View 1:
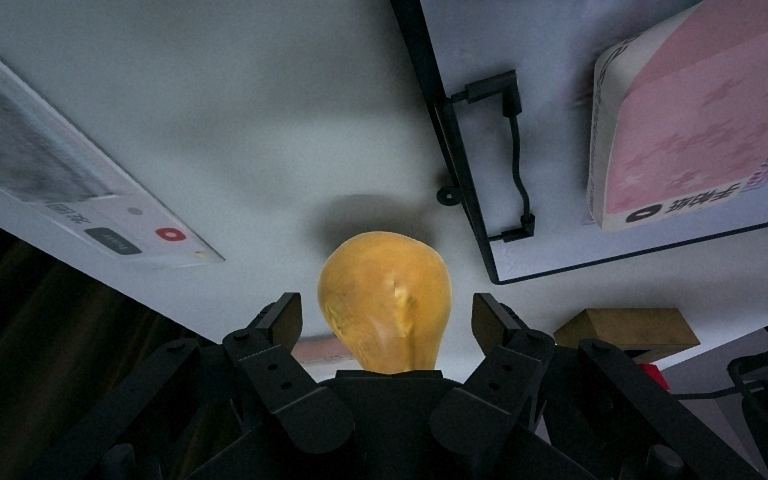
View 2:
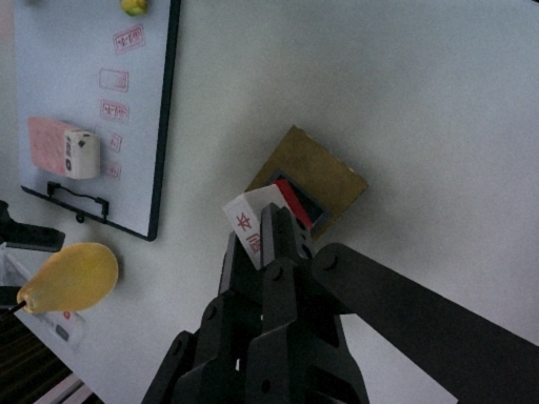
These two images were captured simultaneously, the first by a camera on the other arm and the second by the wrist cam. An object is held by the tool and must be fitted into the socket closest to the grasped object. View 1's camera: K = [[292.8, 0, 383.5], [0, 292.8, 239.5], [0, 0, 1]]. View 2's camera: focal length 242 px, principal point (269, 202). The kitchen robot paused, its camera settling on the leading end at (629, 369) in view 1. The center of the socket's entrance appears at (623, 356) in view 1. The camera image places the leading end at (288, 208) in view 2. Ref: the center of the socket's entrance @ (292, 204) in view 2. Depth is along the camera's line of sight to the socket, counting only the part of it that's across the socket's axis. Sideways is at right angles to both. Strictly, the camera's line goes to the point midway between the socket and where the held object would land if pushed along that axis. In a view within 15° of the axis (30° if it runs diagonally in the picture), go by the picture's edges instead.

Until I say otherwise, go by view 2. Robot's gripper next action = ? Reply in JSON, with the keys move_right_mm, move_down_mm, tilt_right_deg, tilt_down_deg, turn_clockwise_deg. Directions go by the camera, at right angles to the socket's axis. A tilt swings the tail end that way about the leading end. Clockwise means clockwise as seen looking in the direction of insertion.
{"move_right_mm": 0.3, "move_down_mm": -0.3, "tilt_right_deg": 1, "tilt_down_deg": 2, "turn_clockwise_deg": -19}
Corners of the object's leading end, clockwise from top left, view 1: (604, 374), (642, 362), (656, 364), (618, 375)
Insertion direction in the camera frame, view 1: [-0.01, -0.79, 0.61]
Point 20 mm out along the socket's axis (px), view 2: (285, 210)
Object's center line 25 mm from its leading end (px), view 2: (277, 215)
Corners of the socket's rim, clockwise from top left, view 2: (280, 174), (325, 212), (304, 235), (262, 197)
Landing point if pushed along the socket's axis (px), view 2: (292, 205)
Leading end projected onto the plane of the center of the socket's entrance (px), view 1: (623, 356)
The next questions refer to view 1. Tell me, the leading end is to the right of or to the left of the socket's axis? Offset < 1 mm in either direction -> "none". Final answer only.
none
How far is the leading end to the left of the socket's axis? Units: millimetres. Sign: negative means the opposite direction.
0
